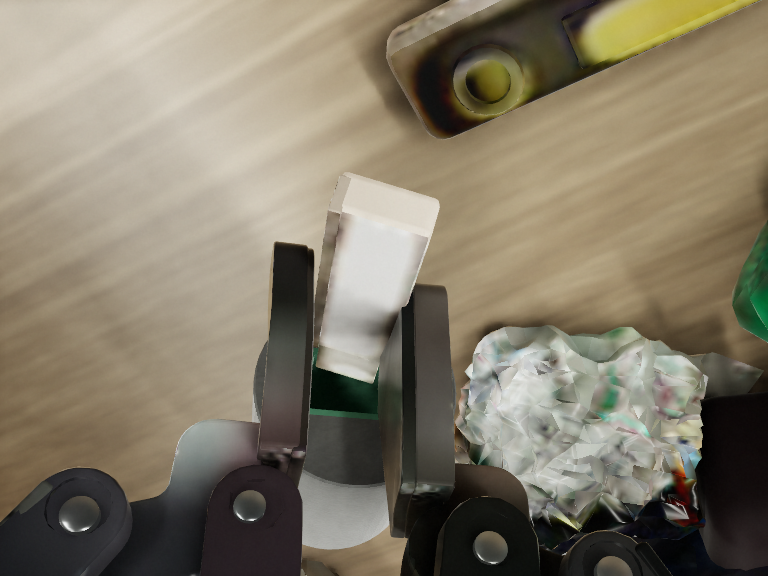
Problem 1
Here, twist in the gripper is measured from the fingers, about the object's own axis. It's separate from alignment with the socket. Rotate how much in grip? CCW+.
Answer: +13°
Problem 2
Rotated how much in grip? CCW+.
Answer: -13°
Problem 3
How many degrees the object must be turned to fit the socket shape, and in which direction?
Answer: 11° counterclockwise
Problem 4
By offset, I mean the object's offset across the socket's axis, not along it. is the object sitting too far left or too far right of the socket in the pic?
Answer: too far left
